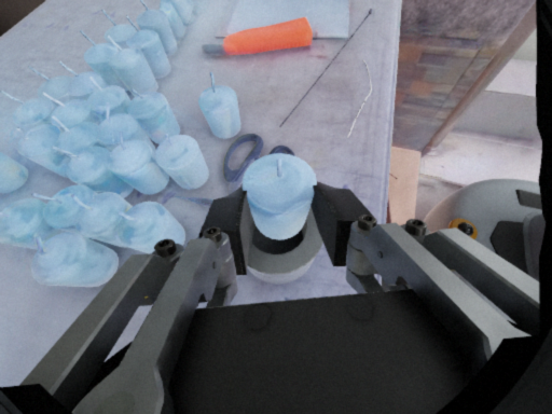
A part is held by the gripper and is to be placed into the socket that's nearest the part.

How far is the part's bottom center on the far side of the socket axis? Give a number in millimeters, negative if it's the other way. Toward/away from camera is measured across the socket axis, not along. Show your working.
Bottom at [279, 217], socket at [276, 224]
Gap along the axis ≈ 3.6 mm
Pushed straight in, it lands at [279, 219]
Its miss has a component of 4.6 px farther from the camera
Scale that way ≈ 1.39 px/mm
Offset = 4.6 / 1.39 = 3.3 mm
=> 3.3
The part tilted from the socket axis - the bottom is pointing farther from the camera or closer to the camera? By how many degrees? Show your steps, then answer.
Bottom at [279, 217]
50 mm back along its center line: [279, 168]
If it were straight, that would be at [278, 176]
The difference has a component of 8.3 px farther from the camera
At about 1.81 px/mm, that's 8.3 / 1.81 = 4.6 mm
Its rear end leans asin(4.6 / 50) = 5° that way, so its bottom points closer to the camera
=> 5° closer
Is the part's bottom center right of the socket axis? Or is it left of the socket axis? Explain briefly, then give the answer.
Bottom at [279, 217], socket at [276, 224]
Gap along the axis ≈ 3.6 mm
Pushed straight in, it lands at [279, 219]
Its miss has a component of 3.7 px right
Scale that way ≈ 1.49 px/mm
Offset = 3.7 / 1.49 = 2.5 mm
=> Right
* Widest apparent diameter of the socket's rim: 61 px
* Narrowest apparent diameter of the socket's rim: 57 px
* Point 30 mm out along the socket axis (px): [274, 205]
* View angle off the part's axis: 27°
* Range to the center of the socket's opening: 15.3 cm
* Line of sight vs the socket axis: 20°
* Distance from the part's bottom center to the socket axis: 4.1 mm
